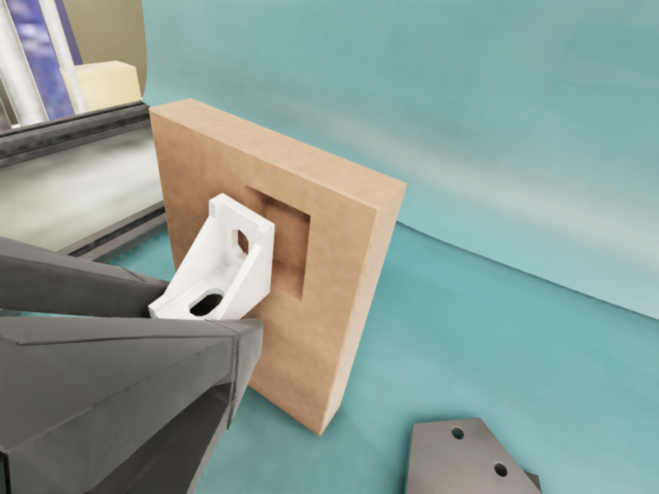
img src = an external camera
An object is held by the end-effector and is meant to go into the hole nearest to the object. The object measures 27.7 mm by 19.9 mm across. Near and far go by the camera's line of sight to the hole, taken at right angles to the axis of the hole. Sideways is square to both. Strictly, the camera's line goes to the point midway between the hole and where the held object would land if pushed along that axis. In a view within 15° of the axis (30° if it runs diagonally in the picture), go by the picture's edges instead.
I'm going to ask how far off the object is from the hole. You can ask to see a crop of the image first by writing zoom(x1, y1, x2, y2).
zoom(130, 100, 400, 370)
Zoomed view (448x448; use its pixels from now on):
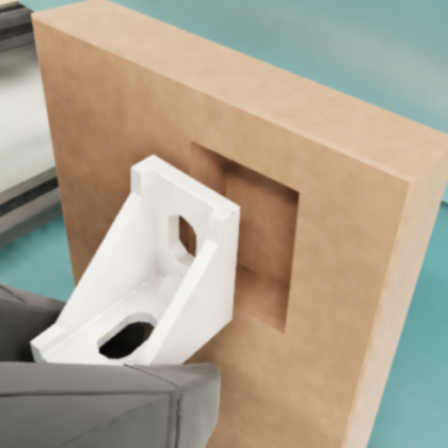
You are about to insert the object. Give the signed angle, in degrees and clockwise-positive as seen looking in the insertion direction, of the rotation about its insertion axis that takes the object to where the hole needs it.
-5°
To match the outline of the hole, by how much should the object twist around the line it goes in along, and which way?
Anticlockwise, 5°.
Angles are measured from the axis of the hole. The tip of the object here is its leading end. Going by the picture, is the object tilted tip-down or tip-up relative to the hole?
tip-up
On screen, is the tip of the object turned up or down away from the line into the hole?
up
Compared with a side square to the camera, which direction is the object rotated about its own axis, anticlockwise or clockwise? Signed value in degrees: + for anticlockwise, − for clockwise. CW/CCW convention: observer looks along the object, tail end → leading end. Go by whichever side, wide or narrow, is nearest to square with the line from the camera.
34
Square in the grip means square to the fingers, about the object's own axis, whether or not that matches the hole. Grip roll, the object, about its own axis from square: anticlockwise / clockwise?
Clockwise
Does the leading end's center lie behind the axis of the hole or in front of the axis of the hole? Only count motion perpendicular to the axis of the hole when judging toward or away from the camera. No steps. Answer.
Behind
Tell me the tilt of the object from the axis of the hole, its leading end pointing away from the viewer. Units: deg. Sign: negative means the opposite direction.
-3
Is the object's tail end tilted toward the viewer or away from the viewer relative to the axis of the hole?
Away
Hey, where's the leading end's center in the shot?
(193, 241)
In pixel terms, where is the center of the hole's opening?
(238, 241)
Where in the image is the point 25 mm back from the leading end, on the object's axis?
(77, 326)
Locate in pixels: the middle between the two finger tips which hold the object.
(163, 363)
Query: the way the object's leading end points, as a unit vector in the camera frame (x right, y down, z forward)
[0.53, -0.51, 0.68]
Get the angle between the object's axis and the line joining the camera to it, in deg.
57°
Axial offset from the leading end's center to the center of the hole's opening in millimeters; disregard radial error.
3.1 mm
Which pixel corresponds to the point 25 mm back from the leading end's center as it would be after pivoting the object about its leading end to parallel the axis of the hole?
(76, 320)
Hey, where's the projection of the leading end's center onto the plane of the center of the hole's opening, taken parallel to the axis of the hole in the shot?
(205, 233)
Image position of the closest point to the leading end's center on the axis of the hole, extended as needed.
(226, 250)
